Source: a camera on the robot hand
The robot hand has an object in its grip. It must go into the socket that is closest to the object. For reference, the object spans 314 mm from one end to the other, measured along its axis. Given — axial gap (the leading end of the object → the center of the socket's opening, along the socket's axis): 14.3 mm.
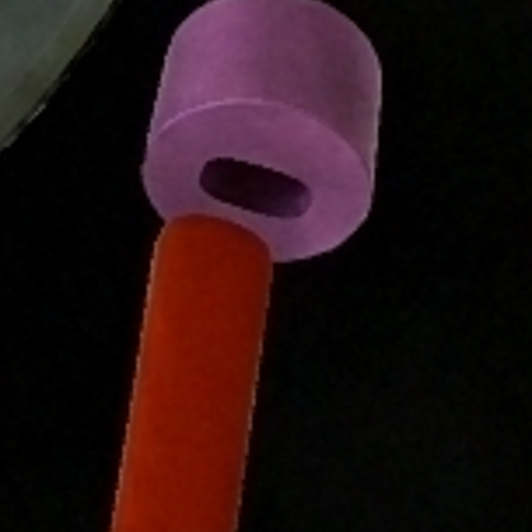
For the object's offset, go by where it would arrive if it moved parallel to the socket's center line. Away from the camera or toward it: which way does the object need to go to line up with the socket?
away
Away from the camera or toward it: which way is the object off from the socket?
toward
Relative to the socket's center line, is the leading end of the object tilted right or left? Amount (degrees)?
left, 1°
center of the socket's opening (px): (256, 189)
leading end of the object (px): (218, 226)
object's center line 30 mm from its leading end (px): (190, 409)
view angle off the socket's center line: 48°
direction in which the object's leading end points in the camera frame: [0.10, -0.85, 0.52]
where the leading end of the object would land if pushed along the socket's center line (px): (231, 152)
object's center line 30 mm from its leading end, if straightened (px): (186, 406)
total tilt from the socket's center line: 1°
